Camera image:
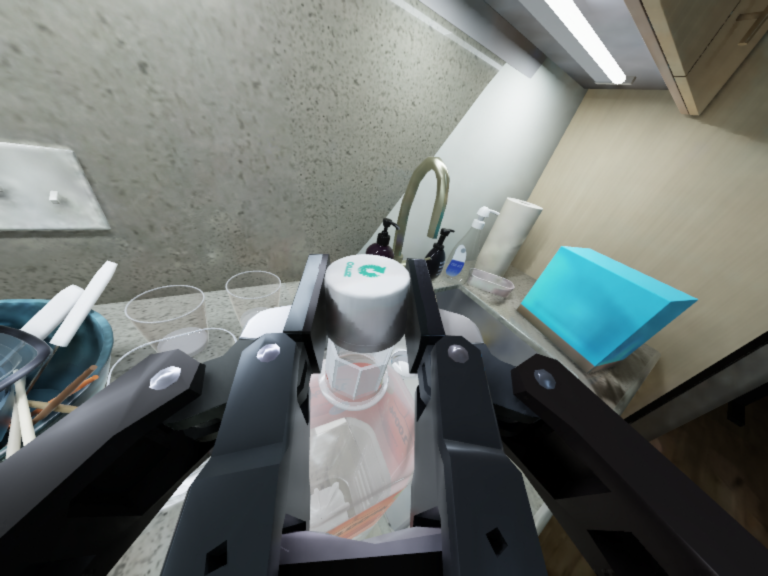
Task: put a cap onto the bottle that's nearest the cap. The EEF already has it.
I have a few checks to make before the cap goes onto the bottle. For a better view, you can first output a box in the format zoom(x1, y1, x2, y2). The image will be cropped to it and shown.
zoom(290, 240, 460, 410)
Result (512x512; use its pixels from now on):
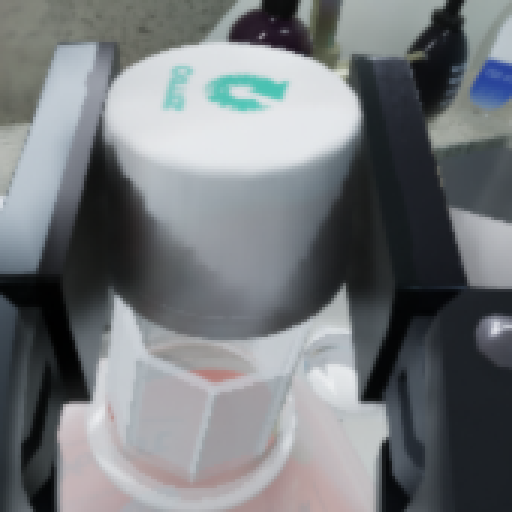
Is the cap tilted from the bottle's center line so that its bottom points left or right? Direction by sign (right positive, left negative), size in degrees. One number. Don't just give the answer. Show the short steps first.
Bottom at (229, 246)
20 mm back along its center line: (235, 120)
If it were straight, that would be at (258, 124)
The difference has a component of 22.7 px left
At about 8.48 px/mm, that's 22.7 / 8.48 = 2.7 mm
Its tail end leans asin(2.7 / 20) = 8° that way, so its bottom points right
So: 8
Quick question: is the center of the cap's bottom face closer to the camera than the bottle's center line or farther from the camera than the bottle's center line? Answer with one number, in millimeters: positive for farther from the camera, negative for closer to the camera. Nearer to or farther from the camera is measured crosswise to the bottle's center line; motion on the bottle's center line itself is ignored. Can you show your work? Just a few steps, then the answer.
Bottom at (229, 246), bottle at (218, 308)
Gap along the axis ≈ 8.5 mm
Pushed straight on, it lands at (219, 290)
Its miss has a component of 17.7 px farther from the camera
Scale that way ≈ 5.41 px/mm
Offset = 17.7 / 5.41 = 3.3 mm
So: 3.3
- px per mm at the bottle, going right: 7.3
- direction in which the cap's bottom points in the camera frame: [-0.08, 0.83, 0.56]
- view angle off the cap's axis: 47 degrees
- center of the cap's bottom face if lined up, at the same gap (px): (228, 264)
